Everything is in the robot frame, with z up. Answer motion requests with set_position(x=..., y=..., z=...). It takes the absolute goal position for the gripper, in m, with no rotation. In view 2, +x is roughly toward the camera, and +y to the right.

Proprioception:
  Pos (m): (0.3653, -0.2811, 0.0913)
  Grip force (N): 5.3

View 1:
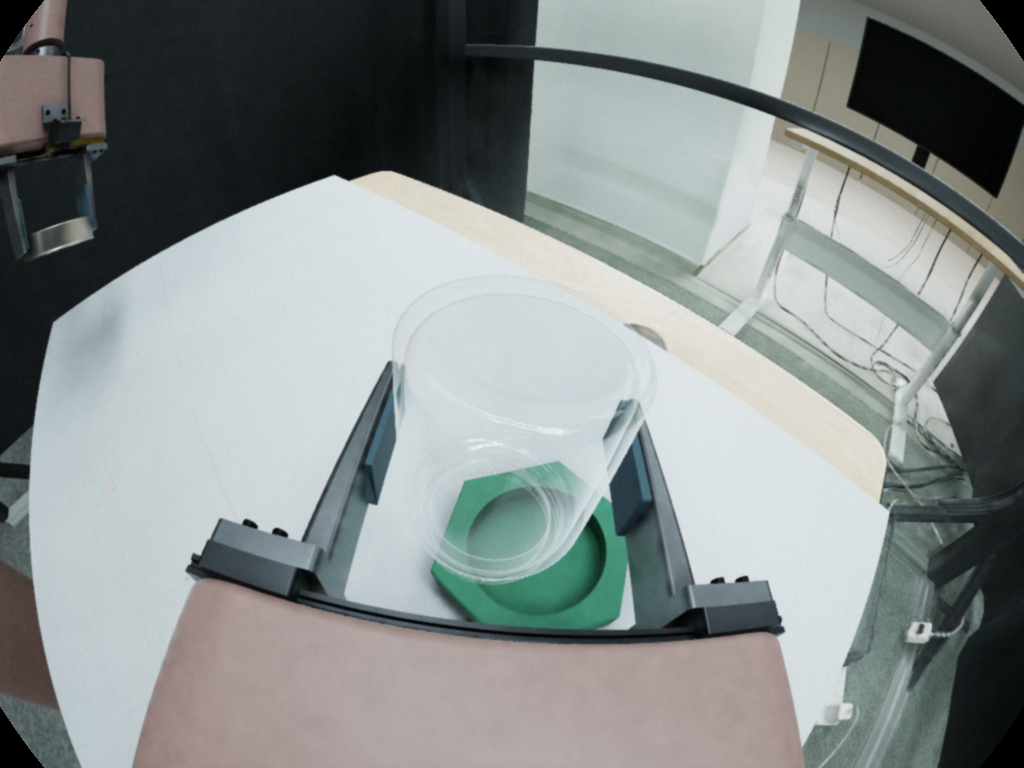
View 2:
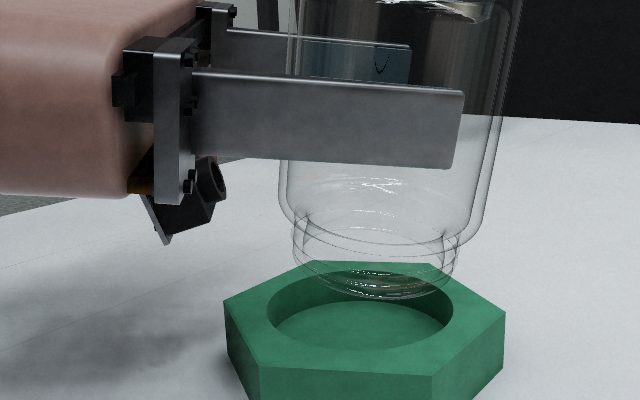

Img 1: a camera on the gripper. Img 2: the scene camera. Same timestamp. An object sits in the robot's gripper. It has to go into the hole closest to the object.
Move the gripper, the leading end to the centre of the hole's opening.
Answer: set_position(x=0.3893, y=-0.2835, z=0.0837)

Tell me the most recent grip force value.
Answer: 5.3 N
